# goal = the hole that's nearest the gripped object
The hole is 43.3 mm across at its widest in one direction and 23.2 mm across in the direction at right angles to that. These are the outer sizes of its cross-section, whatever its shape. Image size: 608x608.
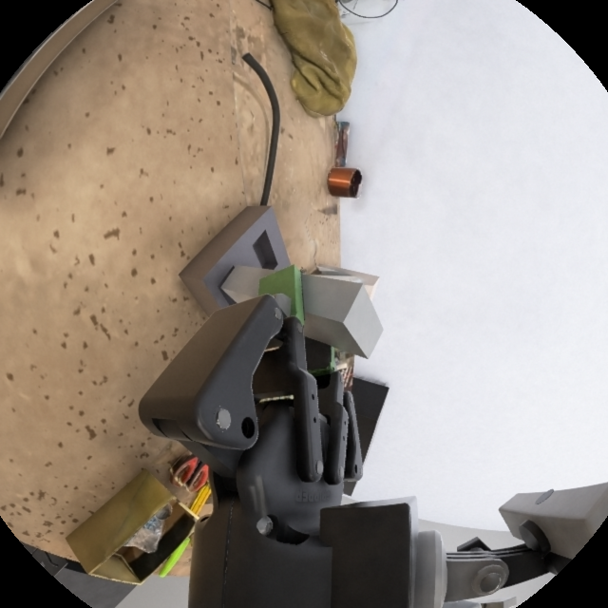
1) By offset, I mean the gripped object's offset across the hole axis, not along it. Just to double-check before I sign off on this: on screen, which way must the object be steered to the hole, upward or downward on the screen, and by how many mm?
Downward, 2.4 mm

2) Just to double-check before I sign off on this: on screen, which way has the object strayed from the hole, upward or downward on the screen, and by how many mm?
Upward, 2.4 mm

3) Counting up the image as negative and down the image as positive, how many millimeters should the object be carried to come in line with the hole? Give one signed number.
+2.4 mm

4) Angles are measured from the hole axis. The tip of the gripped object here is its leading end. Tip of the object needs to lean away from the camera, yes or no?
No

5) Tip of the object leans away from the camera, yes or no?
Yes

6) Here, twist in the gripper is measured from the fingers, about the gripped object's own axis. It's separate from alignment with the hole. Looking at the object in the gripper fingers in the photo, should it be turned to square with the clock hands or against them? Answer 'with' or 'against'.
with

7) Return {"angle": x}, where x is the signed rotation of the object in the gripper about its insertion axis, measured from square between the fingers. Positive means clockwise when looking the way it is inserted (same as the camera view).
{"angle": -3}

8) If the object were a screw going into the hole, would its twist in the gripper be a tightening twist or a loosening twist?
It would be a loosening twist of 3 degrees.

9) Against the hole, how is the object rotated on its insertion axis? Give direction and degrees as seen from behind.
Anticlockwise 8°

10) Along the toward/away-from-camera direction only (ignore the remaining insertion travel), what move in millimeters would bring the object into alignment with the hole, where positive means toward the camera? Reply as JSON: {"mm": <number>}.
{"mm": -2.8}

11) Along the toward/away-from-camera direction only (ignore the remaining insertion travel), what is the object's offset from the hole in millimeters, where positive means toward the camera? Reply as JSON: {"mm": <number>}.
{"mm": 2.8}
